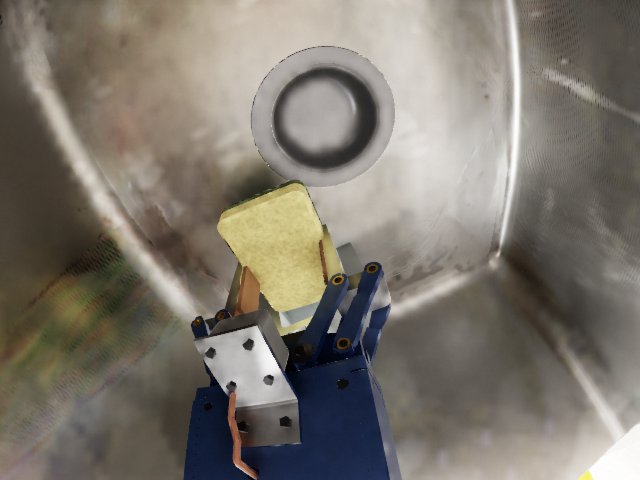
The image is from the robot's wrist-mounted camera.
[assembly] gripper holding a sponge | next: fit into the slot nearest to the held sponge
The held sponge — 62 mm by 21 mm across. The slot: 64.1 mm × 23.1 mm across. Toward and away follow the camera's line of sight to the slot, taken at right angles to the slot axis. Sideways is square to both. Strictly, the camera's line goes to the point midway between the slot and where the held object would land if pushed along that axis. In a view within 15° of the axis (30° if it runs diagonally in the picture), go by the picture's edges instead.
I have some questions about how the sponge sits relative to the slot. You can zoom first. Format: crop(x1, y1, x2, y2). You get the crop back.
crop(230, 170, 450, 390)
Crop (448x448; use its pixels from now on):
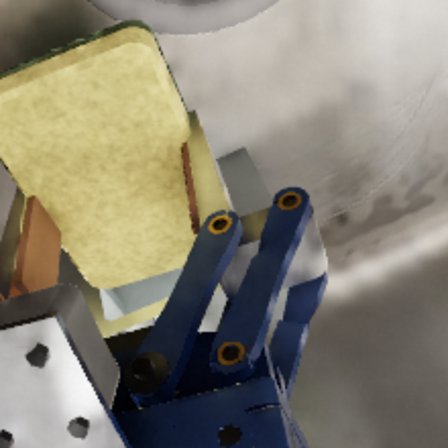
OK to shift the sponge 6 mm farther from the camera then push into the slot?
No. That move goes the wrong way. Tilt the sponge's rear end 4° closer to the camera, pivoting on its leading end. Turn it 8° counterclockwise, as seen from its rear end. Move the sponge 6 mm closer to the camera. Then guide it straight in.
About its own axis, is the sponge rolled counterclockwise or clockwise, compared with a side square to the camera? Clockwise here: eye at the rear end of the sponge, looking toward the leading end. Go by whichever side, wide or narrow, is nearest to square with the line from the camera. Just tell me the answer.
clockwise
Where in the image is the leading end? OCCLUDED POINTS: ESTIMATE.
(165, 256)
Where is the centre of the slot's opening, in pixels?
(173, 270)
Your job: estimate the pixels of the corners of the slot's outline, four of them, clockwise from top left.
(97, 279), (238, 219), (256, 259), (106, 322)
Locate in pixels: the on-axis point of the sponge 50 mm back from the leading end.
(113, 167)
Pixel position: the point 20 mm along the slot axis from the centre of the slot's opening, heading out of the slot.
(155, 241)
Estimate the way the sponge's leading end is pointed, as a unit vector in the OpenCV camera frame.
[0.34, 0.74, 0.57]
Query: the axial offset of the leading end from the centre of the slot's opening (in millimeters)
3 mm
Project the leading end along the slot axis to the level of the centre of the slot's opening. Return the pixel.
(168, 260)
